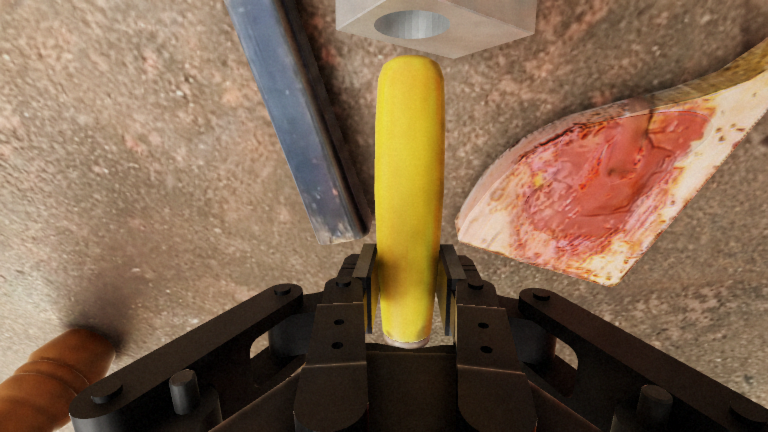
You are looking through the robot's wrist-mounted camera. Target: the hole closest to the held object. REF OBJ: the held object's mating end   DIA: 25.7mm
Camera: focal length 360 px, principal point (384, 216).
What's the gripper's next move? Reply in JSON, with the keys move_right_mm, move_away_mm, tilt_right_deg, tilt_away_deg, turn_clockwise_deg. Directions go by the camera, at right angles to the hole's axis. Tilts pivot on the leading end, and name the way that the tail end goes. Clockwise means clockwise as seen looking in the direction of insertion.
{"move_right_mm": -0.1, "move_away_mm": 2.4, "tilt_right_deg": 0, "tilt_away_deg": -3, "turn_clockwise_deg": 0}
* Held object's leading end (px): (411, 57)
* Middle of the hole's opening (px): (411, 26)
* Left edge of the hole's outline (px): (373, 26)
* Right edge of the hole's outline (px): (450, 25)
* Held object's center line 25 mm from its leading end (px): (410, 126)
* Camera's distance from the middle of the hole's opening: 15.3 cm
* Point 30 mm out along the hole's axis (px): (409, 108)
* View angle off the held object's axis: 78°
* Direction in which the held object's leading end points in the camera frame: [0.00, -0.98, -0.21]
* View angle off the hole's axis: 71°
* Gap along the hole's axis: 12.0 mm
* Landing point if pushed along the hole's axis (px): (412, 23)
